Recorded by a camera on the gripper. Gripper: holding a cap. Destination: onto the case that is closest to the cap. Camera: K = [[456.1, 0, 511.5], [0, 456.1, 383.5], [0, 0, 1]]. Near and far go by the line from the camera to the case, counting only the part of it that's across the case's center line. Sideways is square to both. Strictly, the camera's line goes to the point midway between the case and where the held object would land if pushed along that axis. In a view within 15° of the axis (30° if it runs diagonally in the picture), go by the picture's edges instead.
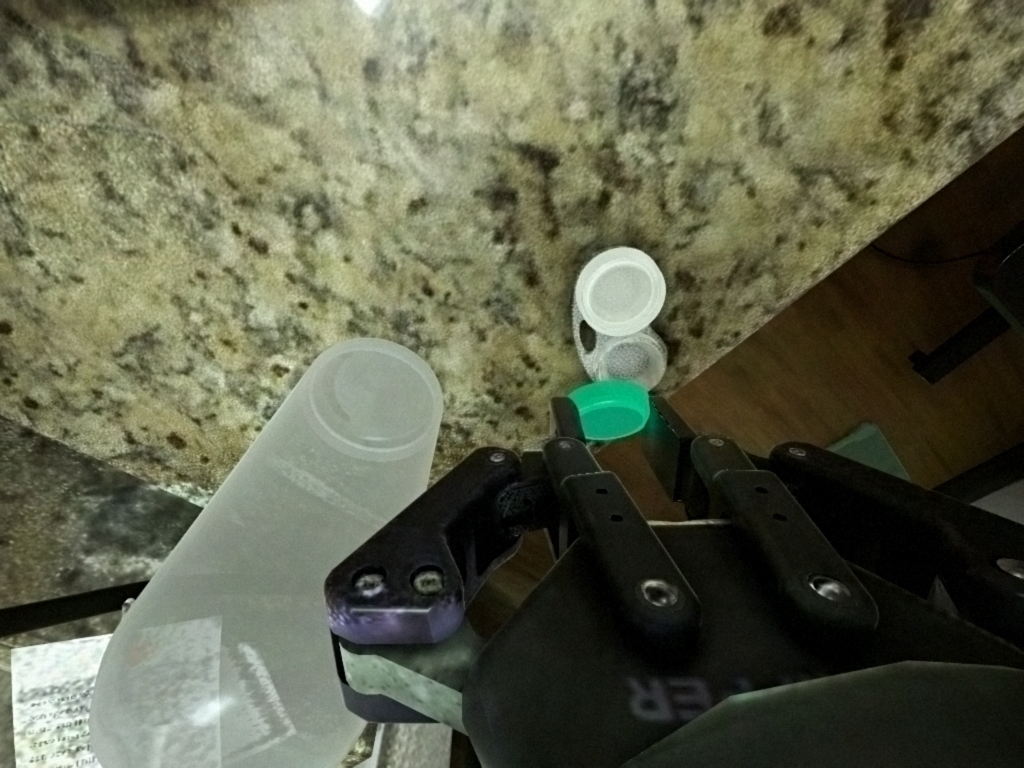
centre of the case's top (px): (631, 369)
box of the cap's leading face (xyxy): [563, 379, 648, 421]
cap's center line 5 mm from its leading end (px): (607, 414)
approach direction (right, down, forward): [-0.02, -0.53, 0.85]
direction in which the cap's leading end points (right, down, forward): [-0.02, -0.85, 0.53]
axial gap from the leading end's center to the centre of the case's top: 16.4 mm
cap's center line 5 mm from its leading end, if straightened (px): (608, 410)
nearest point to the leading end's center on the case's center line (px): (641, 392)
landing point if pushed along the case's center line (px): (597, 379)
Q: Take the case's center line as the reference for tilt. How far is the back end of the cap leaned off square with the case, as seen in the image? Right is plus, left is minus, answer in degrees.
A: -11°
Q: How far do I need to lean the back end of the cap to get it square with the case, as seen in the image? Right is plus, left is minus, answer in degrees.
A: 11°
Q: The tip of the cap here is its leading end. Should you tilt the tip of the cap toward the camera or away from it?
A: away
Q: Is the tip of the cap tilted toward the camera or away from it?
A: toward
